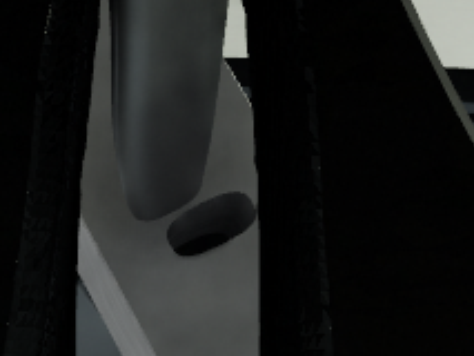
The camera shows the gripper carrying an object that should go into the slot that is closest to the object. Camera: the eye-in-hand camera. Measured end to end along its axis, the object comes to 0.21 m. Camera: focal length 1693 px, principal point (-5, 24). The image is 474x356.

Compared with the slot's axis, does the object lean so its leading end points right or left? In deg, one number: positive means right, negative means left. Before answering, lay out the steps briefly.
Leading end at (164, 197)
50 mm back along its center line: (165, 82)
If it were straight, that would be at (198, 81)
The difference has a component of 33.1 px left
At about 9.93 px/mm, that's 33.1 / 9.93 = 3.3 mm
Its tail end leans asin(3.3 / 50) = 4° that way, so its leading end points right
Answer: 4
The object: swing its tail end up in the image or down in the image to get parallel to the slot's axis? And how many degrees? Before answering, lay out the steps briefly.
Leading end at (164, 197)
50 mm back along its center line: (165, 82)
If it were straight, that would be at (198, 81)
The difference has a component of 0.3 px up in the image
At about 9.47 px/mm, that's 0.3 / 9.47 = 0.0 mm
Its tail end leans asin(0.0 / 50) = 0° that way
Answer: 0°
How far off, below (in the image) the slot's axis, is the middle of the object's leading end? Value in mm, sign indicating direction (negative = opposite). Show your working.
Leading end at (164, 197), slot at (211, 223)
Gap along the axis ≈ 4.9 mm
Pushed straight in, it lands at (161, 206)
Its miss has a component of 17.3 px up in the image
Scale that way ≈ 7.48 px/mm
Offset = 17.3 / 7.48 = 2.3 mm
Answer: -2.3
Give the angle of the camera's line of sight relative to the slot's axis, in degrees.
14
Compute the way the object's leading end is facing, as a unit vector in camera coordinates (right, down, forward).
[0.09, 0.33, 0.94]
